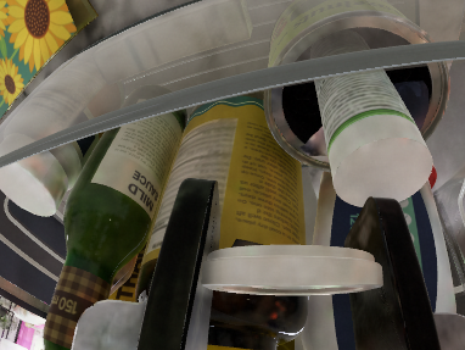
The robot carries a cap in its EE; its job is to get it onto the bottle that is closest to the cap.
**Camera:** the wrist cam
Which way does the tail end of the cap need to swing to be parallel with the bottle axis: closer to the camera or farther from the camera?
closer

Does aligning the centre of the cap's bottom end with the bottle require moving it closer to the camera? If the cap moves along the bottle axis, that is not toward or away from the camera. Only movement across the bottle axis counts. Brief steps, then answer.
Leading end at [290, 261], bottle at [384, 177]
Gap along the axis ≈ 27.1 mm
Pushed straight on, it lands at [288, 161]
Its miss has a component of 34.3 px closer to the camera
Scale that way ≈ 2.61 px/mm
Offset = 34.3 / 2.61 = 13.1 mm
So: no

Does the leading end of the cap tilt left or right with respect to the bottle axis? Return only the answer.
right
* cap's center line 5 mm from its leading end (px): [290, 287]
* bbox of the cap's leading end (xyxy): [207, 243, 374, 272]
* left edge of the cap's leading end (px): [216, 262]
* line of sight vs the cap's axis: 81 deg
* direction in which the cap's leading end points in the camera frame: [0.01, -0.88, 0.48]
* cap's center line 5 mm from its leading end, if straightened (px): [291, 286]
